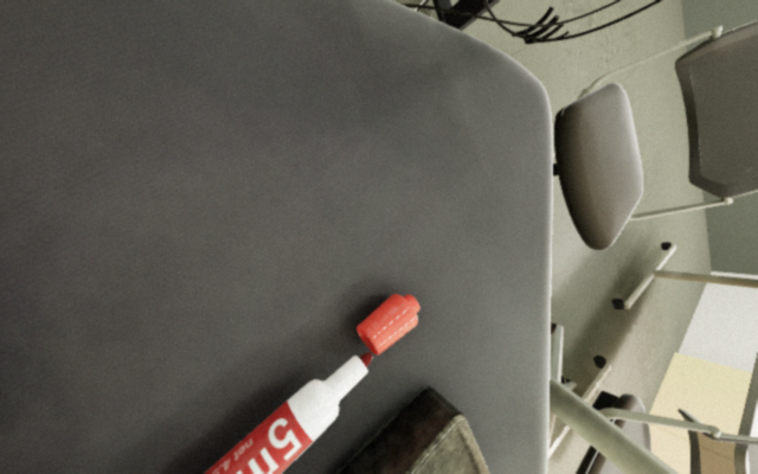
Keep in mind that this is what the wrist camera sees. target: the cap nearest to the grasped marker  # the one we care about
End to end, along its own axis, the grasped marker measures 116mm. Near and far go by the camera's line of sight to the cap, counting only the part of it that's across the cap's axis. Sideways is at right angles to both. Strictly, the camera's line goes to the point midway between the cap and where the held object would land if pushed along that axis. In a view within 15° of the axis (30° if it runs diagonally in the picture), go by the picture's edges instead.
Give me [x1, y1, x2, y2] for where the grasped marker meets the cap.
[290, 300, 410, 420]
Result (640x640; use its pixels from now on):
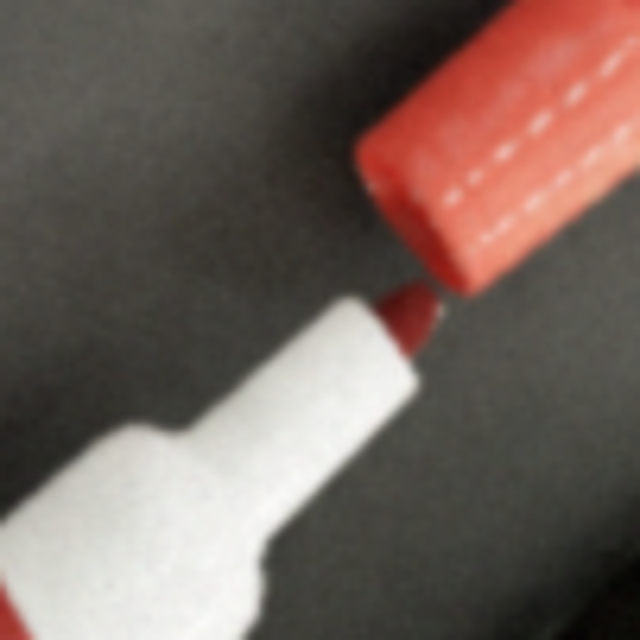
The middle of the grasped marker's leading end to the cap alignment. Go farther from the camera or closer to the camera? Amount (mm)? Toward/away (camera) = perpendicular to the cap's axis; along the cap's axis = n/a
Hard to tell from this view: probably between 2.0 mm closer and 9.0 mm farther. A closer look or another angle would help.
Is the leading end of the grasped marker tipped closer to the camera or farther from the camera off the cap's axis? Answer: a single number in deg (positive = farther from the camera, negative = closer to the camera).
-3
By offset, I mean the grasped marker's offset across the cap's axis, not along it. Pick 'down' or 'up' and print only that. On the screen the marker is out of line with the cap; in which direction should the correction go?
up
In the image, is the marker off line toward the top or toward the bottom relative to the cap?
Toward the bottom
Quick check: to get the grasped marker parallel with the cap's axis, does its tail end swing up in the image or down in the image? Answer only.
up
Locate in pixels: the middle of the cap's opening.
[410, 221]
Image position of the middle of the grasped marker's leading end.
[432, 293]
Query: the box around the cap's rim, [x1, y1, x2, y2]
[361, 153, 462, 289]
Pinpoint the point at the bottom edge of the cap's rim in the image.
[461, 289]
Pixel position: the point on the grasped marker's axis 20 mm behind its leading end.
[230, 481]
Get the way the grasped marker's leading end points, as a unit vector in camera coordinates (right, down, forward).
[0.74, -0.53, 0.40]
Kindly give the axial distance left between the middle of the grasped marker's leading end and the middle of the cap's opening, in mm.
2.9
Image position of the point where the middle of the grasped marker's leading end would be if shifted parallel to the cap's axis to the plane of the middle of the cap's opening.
[459, 269]
